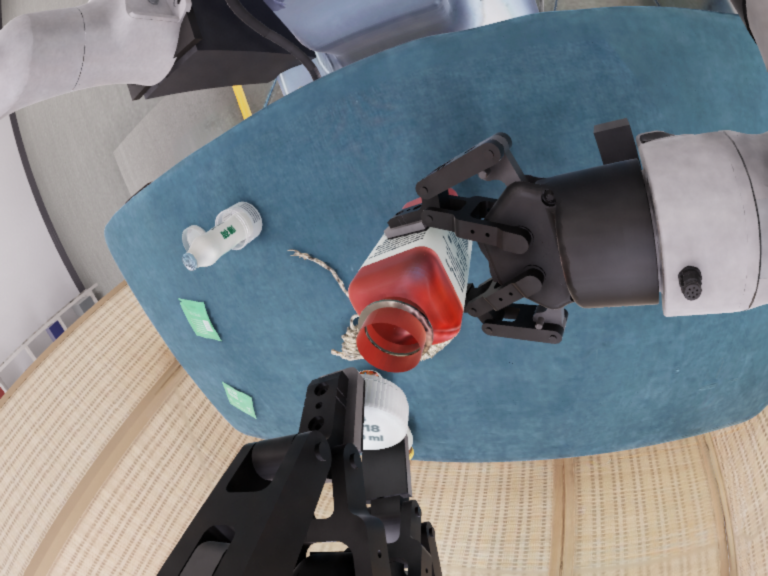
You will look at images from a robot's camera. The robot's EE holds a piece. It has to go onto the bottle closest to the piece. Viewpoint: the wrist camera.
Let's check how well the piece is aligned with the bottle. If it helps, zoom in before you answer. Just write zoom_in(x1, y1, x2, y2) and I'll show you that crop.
zoom_in(280, 210, 510, 440)
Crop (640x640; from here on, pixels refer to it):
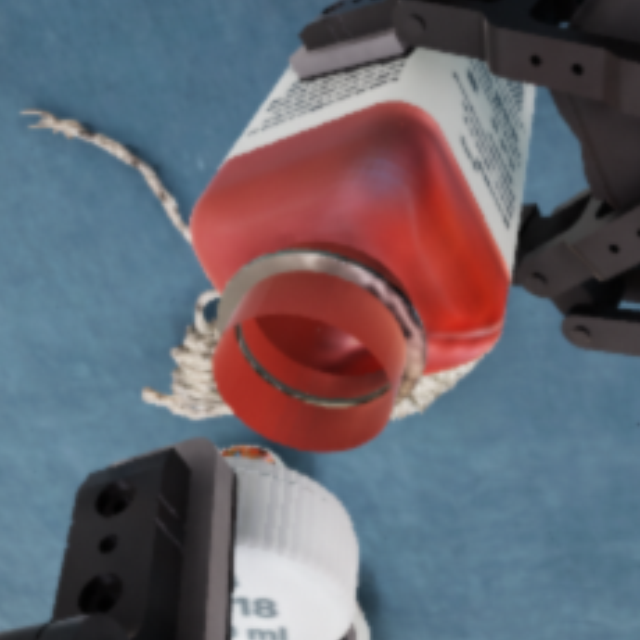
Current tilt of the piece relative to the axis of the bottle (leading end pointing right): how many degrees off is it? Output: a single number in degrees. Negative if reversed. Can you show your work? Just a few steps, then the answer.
Leading end at (238, 527)
10 mm back along its center line: (230, 576)
If it were straight, that would be at (218, 573)
The difference has a component of 11.9 px right
At about 6.15 px/mm, that's 11.9 / 6.15 = 1.9 mm
Its tail end leans asin(1.9 / 10) = 11° that way, so its leading end points left
=> -11
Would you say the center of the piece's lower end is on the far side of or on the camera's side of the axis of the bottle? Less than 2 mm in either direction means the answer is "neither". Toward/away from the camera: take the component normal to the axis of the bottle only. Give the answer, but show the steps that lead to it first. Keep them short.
Leading end at (238, 527), bottle at (318, 343)
Gap along the axis ≈ 42.6 mm
Pushed straight on, it lands at (305, 364)
Its miss has a component of 25.3 px away from the camera
Scale that way ≈ 3.59 px/mm
Offset = 25.3 / 3.59 = 7.0 mm
=> Far side
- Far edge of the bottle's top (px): (291, 410)
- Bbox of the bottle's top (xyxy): [216, 253, 427, 420]
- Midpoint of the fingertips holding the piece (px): (232, 577)
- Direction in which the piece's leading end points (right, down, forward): [0.08, -0.57, 0.82]
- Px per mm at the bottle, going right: 5.1
